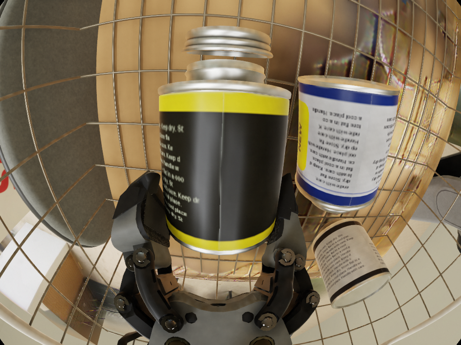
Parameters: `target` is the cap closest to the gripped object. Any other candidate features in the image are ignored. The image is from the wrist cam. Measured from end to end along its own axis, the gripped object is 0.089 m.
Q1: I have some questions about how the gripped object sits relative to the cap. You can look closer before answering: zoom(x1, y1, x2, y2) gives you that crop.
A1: zoom(130, 0, 390, 260)
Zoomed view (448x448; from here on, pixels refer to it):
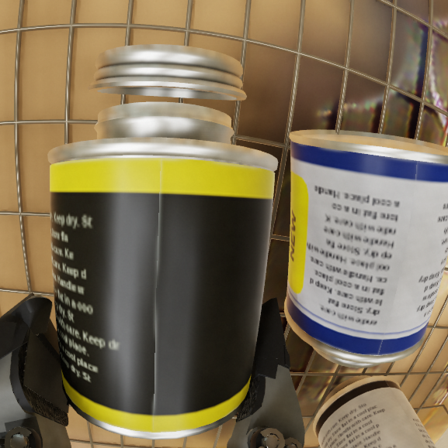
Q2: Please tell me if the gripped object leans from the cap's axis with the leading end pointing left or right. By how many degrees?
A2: left, 1°
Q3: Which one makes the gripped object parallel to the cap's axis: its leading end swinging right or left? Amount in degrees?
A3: right, 1°
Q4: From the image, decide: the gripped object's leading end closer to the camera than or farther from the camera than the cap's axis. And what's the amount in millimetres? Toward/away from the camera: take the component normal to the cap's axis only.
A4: Hard to tell from this view: probably between 9.0 mm closer and 11.0 mm farther. A closer look or another angle would help.
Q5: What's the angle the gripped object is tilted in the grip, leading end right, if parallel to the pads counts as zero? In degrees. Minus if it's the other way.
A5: 0
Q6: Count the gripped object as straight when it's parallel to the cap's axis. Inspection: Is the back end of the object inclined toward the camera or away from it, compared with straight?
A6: The back end is inclined 12° toward the camera.
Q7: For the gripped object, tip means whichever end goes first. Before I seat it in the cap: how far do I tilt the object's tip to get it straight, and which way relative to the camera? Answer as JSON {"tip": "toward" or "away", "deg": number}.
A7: {"tip": "toward", "deg": 12}
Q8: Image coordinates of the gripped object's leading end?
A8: [164, 117]
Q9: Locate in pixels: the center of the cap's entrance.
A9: [167, 92]
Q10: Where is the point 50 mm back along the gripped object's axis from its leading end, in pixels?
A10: [158, 275]
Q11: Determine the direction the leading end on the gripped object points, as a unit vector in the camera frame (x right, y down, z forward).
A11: [0.04, -0.95, -0.32]
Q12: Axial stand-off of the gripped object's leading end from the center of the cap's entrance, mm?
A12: 8.1 mm
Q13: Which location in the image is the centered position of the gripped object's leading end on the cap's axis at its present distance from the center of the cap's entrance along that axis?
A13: [165, 117]
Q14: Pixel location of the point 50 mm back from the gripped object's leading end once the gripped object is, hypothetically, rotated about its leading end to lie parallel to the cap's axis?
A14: [156, 264]
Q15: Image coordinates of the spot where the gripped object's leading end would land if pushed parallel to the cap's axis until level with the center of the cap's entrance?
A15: [166, 91]
